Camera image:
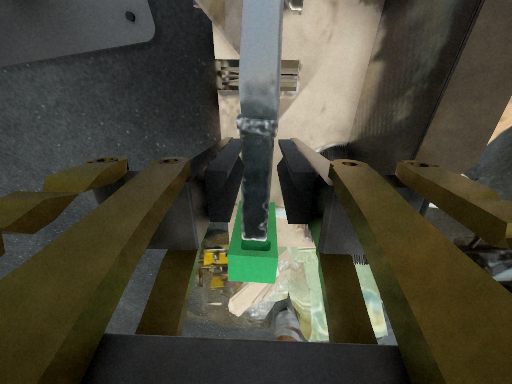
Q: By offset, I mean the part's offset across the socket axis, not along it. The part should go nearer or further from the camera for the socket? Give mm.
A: Further, 3 mm.
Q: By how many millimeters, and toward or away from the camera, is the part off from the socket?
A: 3 mm toward the camera.
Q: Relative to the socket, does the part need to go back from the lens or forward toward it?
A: Back from the lens, 3 mm.
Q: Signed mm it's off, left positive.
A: 2 mm
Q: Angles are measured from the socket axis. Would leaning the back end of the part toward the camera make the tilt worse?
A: Yes
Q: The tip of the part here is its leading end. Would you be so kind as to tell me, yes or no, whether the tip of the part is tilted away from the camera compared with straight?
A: Yes
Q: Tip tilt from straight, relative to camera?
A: 2° away from the camera.
